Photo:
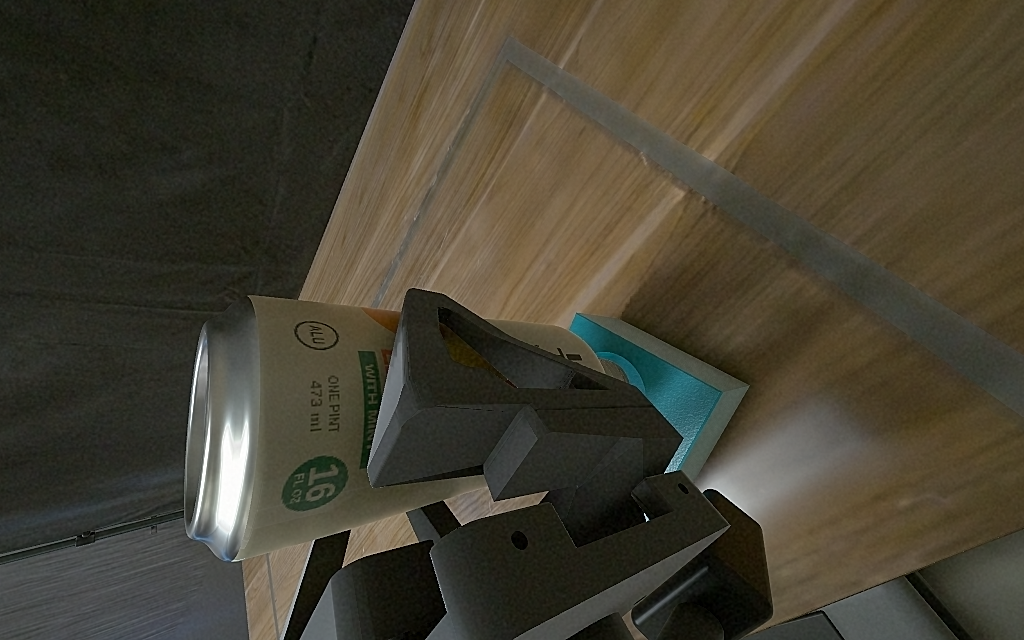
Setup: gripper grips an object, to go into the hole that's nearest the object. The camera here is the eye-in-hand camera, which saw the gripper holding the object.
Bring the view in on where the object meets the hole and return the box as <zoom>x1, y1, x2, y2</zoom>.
<zoom>350, 220, 770, 640</zoom>
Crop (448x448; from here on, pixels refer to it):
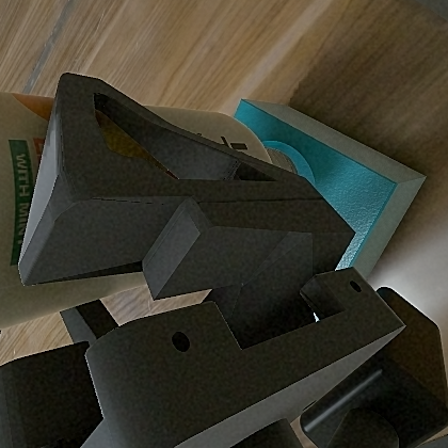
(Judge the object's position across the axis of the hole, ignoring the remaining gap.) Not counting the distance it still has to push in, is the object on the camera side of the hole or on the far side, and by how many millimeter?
On the camera side, 3 mm.
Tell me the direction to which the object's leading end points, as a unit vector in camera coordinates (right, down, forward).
[0.73, 0.08, 0.68]
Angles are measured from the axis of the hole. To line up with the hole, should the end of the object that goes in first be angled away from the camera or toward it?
away
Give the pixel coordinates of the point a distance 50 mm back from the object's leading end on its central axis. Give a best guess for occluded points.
(211, 184)
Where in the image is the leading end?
(272, 179)
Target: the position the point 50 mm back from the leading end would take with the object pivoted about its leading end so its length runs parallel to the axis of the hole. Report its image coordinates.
(215, 186)
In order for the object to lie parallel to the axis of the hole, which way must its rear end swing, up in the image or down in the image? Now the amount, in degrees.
Down, 1°
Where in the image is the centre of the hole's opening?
(271, 186)
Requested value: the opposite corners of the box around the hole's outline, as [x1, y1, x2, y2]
[233, 140, 316, 234]
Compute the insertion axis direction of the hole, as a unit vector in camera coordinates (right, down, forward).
[0.69, 0.07, 0.72]
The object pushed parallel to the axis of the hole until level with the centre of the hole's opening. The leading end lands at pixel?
(275, 179)
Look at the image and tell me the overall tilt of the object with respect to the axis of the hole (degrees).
3°
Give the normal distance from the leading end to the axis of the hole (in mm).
5 mm
